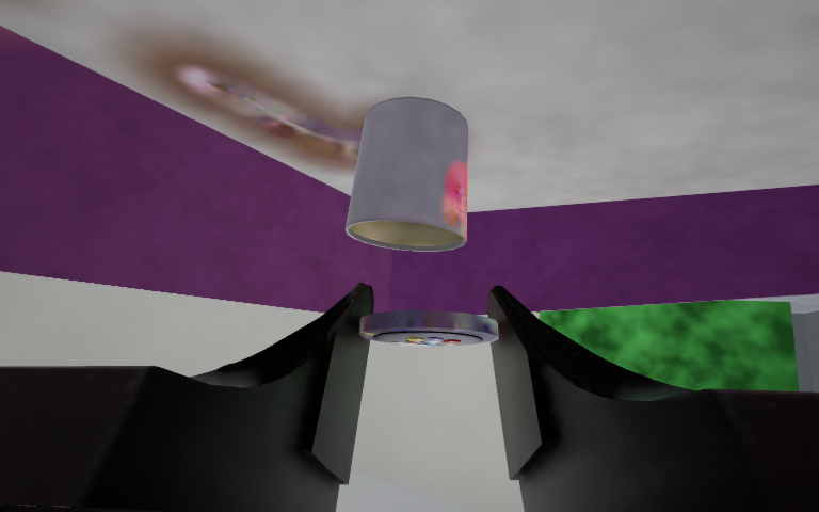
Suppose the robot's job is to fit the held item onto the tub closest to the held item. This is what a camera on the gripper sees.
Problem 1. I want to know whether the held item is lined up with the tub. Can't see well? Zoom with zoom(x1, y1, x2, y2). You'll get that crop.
zoom(320, 130, 580, 390)
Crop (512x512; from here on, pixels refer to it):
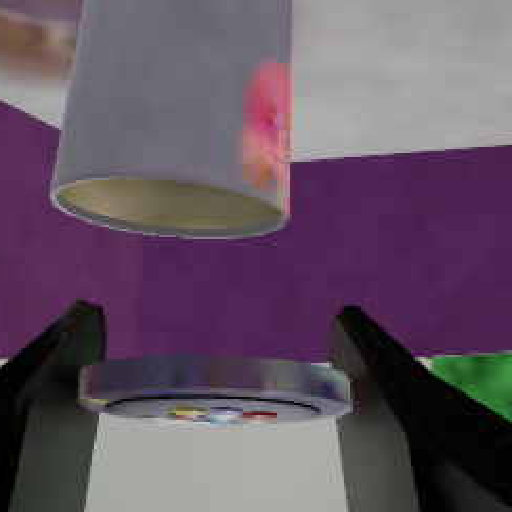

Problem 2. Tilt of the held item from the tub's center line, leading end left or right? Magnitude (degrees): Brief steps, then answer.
Leading end at [212, 380]
10 mm back along its center line: [211, 438]
If it were straight, that would be at [207, 438]
The difference has a component of 3.6 px right
At about 5.76 px/mm, that's 3.6 / 5.76 = 0.6 mm
Its rear end leans asin(0.6 / 10) = 3° that way, so its leading end points left
So: left, 3°

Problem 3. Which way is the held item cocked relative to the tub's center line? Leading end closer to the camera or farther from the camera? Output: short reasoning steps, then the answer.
If it were straight, the held item would be seen about 89° from end-on
It's seen about 81° from end-on
Its rear end leans 89 - 81 = 8° closer to the camera, so its leading end points farther from the camera
So: farther

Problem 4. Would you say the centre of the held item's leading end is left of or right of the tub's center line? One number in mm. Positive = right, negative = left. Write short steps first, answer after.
Leading end at [212, 380], tub at [168, 212]
Gap along the axis ≈ 29.9 mm
Pushed straight on, it lands at [225, 217]
Its miss has a component of 57.3 px right
Scale that way ≈ 5.4 px/mm
Offset = 57.3 / 5.4 = 10.6 mm
So: +10.6

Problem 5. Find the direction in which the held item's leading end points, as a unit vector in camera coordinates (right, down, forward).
[0.03, -0.94, 0.33]

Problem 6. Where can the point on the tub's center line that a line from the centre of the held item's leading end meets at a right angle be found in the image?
[153, 375]
